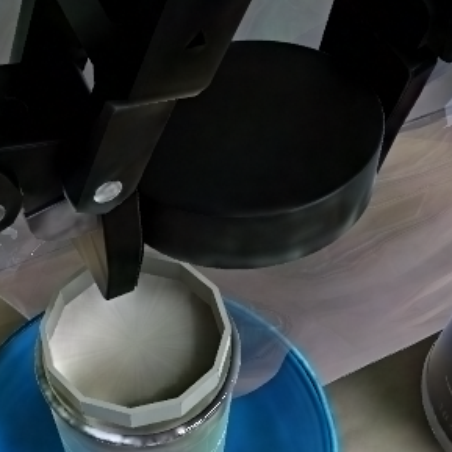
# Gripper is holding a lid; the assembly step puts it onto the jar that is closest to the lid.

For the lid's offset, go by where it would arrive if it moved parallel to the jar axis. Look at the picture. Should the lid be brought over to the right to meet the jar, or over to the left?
left

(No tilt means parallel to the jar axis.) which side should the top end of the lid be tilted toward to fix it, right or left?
right

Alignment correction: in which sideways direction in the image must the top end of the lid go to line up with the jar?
Right
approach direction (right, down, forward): [0.08, 0.47, 0.88]
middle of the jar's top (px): (134, 326)

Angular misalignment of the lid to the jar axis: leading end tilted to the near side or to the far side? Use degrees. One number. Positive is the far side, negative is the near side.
-6

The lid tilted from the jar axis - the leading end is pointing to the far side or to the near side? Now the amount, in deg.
near side, 6°
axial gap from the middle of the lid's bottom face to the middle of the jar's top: 36 mm
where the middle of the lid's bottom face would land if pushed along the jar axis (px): (228, 280)
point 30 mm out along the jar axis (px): (126, 245)

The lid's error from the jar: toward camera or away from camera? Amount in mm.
Away from camera, 13 mm.
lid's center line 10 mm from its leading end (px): (240, 130)
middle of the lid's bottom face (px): (239, 173)
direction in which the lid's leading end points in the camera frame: [0.13, 0.56, 0.82]
